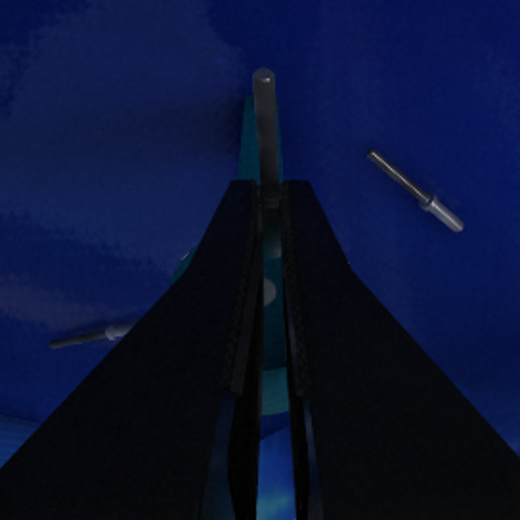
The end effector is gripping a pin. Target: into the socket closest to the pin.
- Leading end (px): [274, 253]
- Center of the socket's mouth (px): [258, 291]
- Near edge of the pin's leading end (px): [274, 262]
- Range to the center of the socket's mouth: 15.7 cm
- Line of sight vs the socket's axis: 33°
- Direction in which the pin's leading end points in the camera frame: [-0.04, 0.51, 0.86]
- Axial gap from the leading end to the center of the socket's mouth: 15.2 mm
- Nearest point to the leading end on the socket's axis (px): [256, 250]
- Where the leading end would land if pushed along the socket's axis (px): [275, 294]
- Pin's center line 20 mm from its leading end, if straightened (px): [272, 186]

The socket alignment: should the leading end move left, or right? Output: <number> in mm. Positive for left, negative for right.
3.5

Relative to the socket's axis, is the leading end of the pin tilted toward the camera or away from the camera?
Away

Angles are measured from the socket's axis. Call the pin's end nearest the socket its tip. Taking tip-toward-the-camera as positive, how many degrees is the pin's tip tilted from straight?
-4 degrees

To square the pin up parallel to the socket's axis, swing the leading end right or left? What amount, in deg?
1° left
